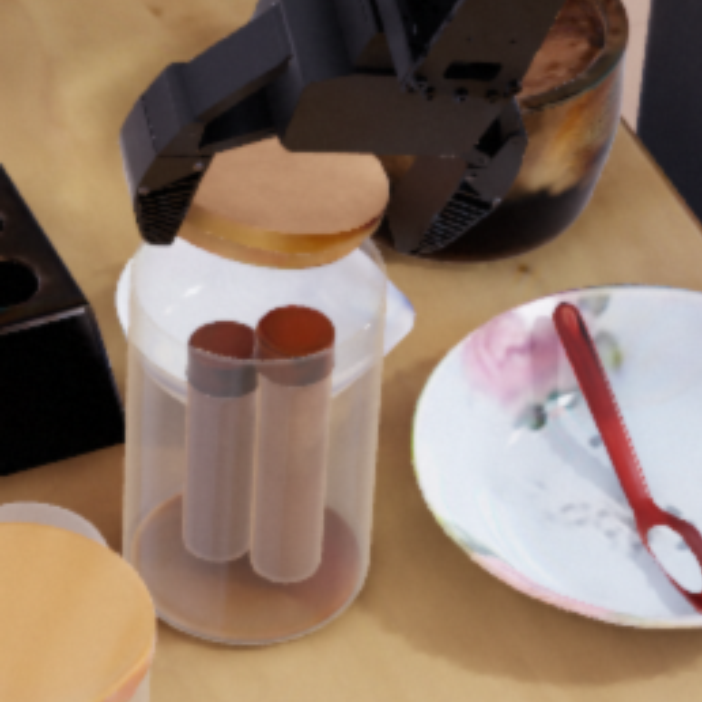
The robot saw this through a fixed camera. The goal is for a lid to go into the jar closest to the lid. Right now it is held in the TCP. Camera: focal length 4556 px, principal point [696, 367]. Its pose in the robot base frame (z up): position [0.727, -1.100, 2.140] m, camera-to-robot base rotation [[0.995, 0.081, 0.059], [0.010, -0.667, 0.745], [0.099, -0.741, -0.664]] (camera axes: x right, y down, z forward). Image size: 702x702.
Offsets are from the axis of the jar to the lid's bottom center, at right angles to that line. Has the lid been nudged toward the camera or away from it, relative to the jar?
Away from it
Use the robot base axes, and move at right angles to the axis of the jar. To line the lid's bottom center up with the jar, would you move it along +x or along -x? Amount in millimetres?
6.6 mm +x
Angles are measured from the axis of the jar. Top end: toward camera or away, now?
away
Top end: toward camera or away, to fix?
toward
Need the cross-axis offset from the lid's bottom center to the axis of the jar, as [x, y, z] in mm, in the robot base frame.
[6.6, -10.5, 0.0]
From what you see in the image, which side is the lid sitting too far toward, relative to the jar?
The left
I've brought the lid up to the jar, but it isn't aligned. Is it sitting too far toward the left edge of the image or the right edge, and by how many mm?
The left edge, 6.0 mm
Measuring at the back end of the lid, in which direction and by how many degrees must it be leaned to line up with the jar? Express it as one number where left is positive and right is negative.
+12.4°
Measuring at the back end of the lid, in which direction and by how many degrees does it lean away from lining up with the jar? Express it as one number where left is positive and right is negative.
-12.4°
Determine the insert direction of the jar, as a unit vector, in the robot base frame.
[0.00, 0.00, -1.00]
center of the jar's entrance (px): [259, 276]
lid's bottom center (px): [246, 202]
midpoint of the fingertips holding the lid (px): [255, 266]
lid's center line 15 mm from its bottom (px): [256, 169]
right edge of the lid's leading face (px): [362, 230]
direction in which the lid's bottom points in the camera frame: [-0.30, 0.81, 0.50]
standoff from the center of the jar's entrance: 27.6 mm
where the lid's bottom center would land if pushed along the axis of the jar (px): [244, 257]
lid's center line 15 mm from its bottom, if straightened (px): [248, 171]
